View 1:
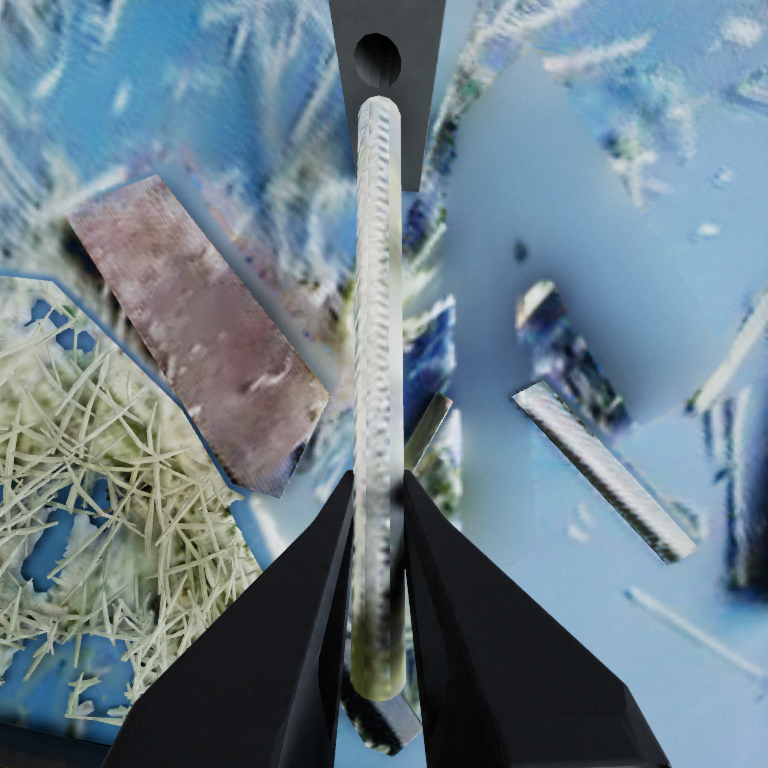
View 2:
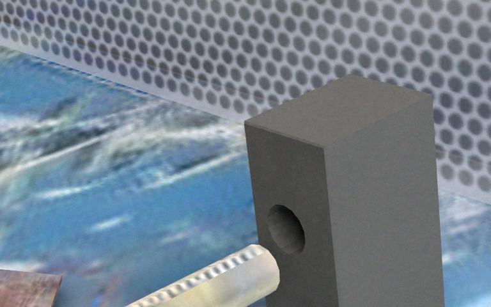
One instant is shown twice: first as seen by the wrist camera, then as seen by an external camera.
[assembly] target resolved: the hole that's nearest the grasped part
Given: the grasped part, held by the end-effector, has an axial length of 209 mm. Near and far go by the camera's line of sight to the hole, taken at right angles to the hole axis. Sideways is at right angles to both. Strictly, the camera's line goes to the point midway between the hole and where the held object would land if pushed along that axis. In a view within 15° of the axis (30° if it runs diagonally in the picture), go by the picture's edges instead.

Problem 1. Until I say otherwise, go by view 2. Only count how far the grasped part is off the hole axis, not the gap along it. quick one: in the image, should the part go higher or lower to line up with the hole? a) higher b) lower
a
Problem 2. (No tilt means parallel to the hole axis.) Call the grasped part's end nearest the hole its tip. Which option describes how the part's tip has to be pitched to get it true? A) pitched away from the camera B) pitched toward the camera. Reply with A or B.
B
